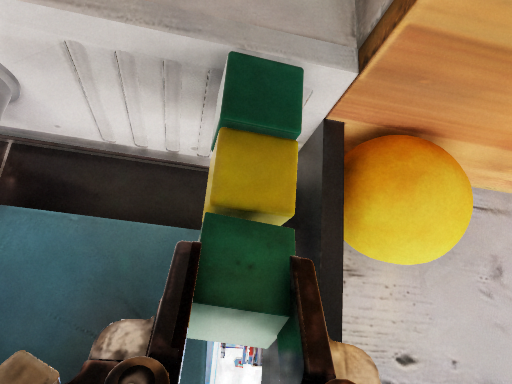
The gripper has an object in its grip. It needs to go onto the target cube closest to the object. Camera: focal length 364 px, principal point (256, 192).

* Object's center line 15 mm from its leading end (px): (237, 283)
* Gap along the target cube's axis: 9 mm
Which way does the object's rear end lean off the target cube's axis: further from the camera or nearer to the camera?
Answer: Nearer
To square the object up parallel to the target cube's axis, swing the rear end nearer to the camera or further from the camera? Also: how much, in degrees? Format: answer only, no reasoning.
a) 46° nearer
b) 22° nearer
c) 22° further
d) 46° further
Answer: c
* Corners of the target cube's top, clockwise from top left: (209, 206), (295, 217), (272, 234), (201, 225)
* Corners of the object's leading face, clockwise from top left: (205, 210), (295, 227), (270, 269), (193, 256)
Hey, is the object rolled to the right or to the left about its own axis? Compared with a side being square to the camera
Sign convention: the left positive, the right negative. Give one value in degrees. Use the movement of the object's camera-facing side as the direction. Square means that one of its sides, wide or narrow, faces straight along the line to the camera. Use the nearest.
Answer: -10
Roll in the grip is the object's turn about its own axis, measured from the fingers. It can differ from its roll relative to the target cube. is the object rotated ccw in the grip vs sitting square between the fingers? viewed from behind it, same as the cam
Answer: no
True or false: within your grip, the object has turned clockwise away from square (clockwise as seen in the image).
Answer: True
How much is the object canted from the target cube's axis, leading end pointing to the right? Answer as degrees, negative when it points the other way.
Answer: 0
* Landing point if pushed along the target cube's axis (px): (243, 218)
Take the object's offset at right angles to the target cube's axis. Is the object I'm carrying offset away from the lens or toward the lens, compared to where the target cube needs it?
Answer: It's offset toward the lens.
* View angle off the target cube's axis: 76°
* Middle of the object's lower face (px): (241, 243)
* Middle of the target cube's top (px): (244, 221)
